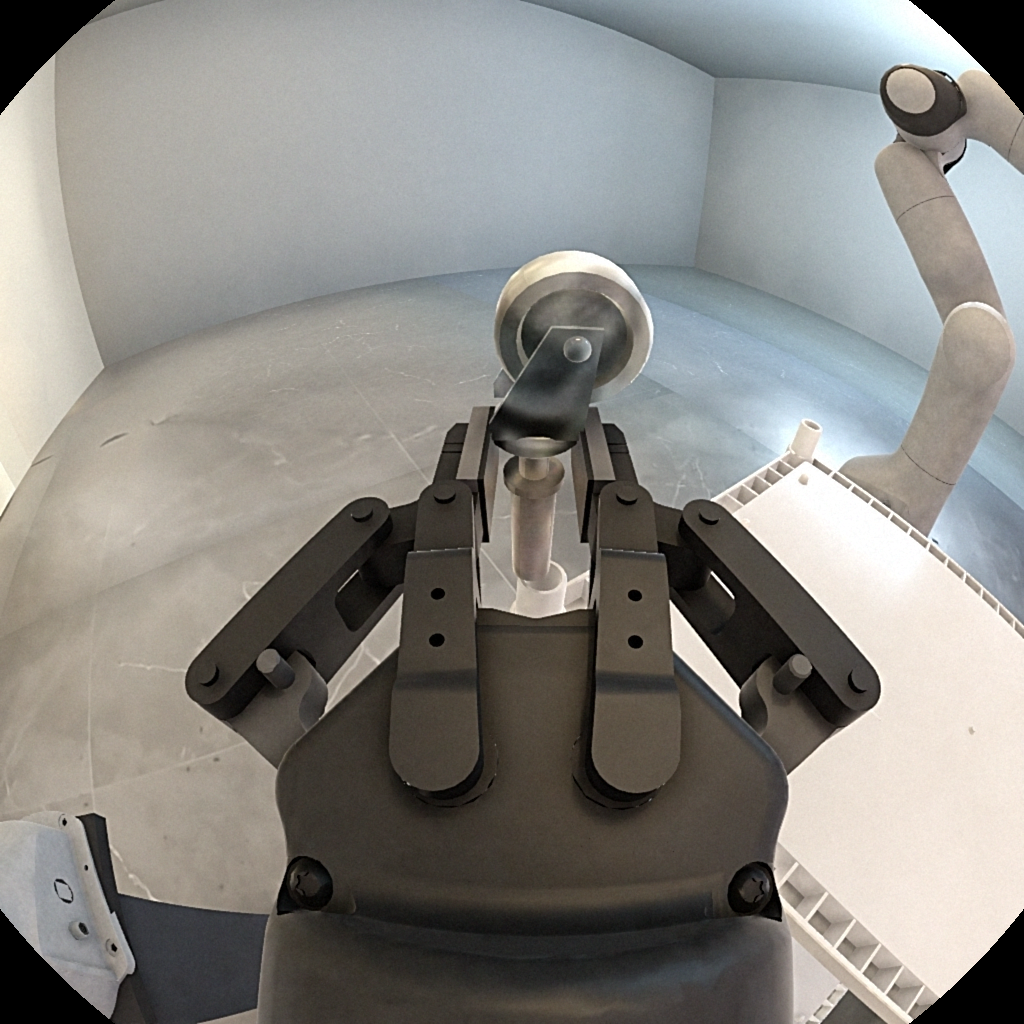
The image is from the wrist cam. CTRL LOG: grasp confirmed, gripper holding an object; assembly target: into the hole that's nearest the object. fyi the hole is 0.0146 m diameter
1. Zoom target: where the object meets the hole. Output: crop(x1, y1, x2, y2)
crop(440, 460, 620, 640)
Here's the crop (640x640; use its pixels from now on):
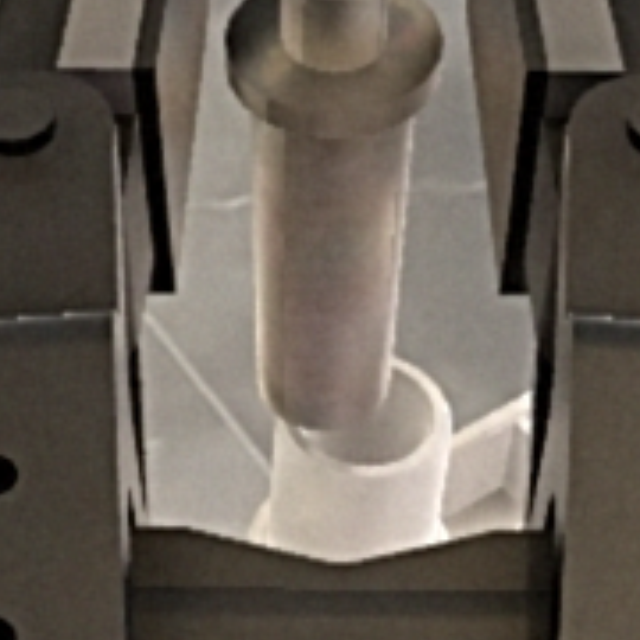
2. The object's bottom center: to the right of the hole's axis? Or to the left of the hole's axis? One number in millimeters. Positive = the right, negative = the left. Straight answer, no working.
-5
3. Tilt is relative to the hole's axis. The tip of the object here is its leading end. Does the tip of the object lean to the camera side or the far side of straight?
It leans to the far side, by 7°.
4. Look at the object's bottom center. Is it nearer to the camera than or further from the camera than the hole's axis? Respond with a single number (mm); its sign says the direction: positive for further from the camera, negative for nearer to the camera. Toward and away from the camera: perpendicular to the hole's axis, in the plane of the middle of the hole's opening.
-1
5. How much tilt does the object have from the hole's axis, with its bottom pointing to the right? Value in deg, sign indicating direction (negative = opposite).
1
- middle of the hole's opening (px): (365, 412)
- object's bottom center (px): (323, 389)
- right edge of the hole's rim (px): (432, 418)
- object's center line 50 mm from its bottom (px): (343, 65)
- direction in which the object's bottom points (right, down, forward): [0.00, 0.67, 0.74]
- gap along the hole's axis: 4 mm
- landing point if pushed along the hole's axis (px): (321, 412)
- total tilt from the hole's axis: 7°
